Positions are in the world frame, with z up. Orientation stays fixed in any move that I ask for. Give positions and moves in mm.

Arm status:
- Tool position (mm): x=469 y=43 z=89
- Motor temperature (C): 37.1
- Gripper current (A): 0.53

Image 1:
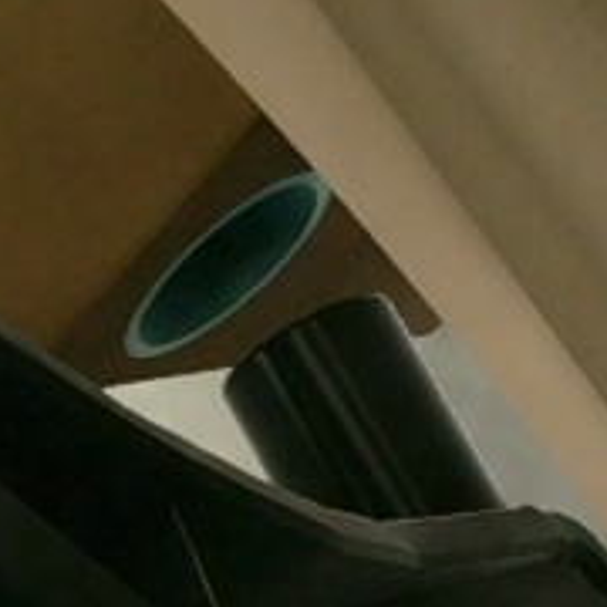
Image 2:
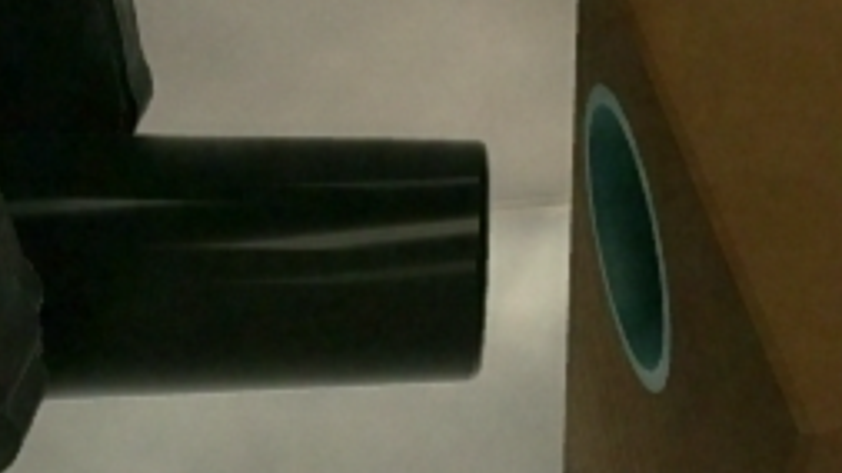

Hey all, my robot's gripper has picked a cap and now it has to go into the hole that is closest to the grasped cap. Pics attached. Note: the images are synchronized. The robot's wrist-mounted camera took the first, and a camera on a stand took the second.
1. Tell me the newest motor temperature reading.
37.1 C

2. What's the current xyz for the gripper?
x=469 y=43 z=89

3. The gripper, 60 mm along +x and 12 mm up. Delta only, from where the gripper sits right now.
x=60 y=0 z=12
